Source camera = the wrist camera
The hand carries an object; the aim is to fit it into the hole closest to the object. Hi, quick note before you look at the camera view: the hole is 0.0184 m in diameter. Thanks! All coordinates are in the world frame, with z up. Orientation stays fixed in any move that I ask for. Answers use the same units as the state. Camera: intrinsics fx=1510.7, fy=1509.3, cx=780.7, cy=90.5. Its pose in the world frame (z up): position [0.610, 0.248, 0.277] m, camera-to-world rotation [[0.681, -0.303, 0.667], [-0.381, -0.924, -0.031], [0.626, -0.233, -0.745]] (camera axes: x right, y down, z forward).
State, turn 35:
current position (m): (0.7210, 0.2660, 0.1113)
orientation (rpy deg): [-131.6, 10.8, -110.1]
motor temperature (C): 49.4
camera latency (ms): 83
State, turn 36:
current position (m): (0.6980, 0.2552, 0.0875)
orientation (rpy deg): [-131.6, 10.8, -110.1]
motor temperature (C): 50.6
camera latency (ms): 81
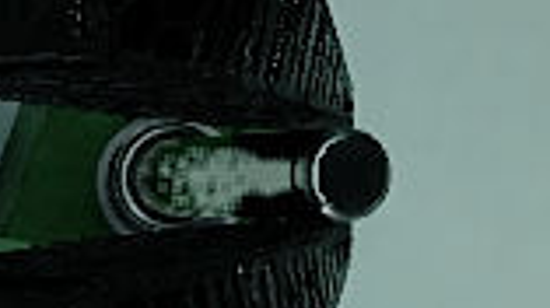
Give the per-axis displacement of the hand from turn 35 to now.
(-0.0230, -0.0108, -0.0238)
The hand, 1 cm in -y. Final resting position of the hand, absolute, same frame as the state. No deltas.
(0.6980, 0.2452, 0.0875)
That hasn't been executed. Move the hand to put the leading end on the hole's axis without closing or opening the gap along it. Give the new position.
(0.7011, 0.2546, 0.0875)
